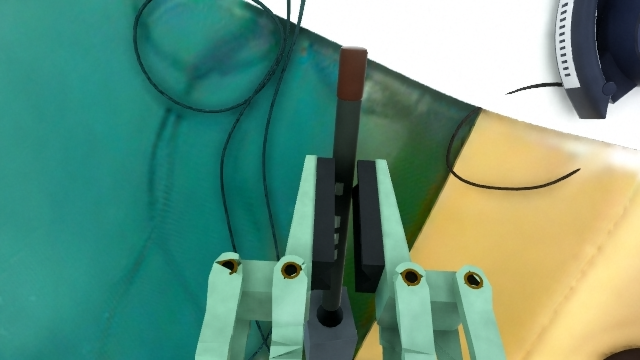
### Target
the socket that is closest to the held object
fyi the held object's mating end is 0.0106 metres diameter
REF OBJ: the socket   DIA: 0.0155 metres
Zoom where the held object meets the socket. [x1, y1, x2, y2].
[280, 240, 400, 360]
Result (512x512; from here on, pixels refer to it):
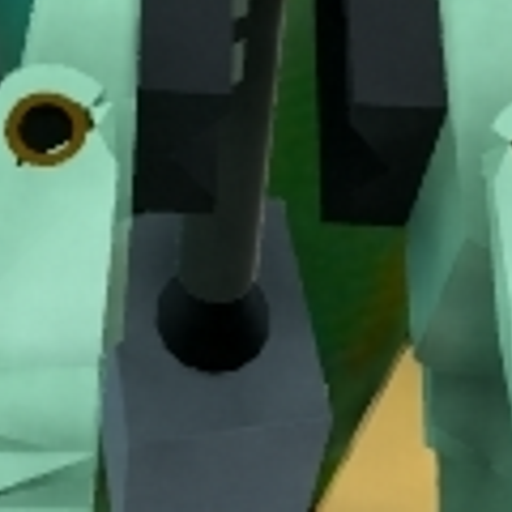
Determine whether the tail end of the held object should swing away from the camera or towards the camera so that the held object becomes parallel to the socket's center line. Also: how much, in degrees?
Towards, 16 deg
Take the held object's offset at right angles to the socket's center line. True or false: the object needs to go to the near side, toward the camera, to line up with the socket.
True
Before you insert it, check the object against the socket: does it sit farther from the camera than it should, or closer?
Farther
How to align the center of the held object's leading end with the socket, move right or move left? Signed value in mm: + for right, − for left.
0.3
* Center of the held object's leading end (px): (215, 277)
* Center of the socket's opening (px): (213, 316)
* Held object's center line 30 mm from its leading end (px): (232, 94)
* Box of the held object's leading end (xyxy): [175, 247, 255, 308]
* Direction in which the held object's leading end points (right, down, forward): [-0.05, 0.89, 0.45]
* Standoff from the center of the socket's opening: 7.5 mm
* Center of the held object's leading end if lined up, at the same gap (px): (216, 289)
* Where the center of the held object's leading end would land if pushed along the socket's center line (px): (212, 305)
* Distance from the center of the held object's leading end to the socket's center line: 1.6 mm
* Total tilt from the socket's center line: 17 deg
